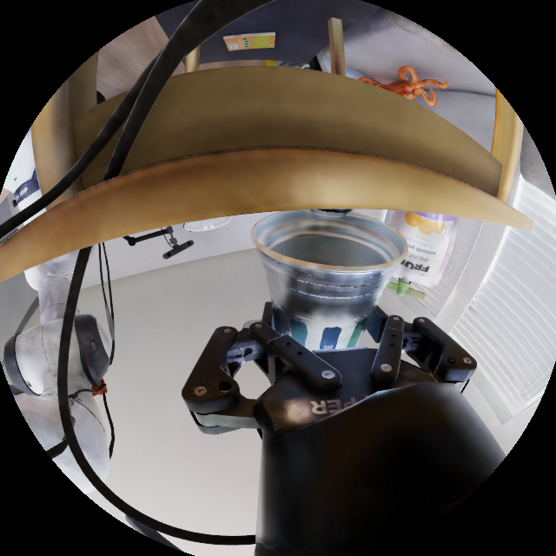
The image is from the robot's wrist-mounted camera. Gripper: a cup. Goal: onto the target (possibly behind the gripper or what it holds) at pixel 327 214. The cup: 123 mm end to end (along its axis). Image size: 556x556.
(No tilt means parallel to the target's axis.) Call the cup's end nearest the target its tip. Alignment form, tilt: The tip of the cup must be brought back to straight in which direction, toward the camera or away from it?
The tip must be brought back 2° toward the camera.
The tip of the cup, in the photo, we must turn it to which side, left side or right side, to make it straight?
right
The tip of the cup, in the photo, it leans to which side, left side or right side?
left
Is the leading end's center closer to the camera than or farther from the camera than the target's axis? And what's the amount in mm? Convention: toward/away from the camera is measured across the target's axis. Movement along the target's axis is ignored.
Closer, 1.8 mm
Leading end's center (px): (330, 227)
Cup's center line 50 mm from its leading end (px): (323, 292)
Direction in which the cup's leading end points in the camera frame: [-0.03, -0.83, -0.56]
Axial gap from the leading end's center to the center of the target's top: 7.2 mm
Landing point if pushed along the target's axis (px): (331, 215)
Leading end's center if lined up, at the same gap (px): (326, 225)
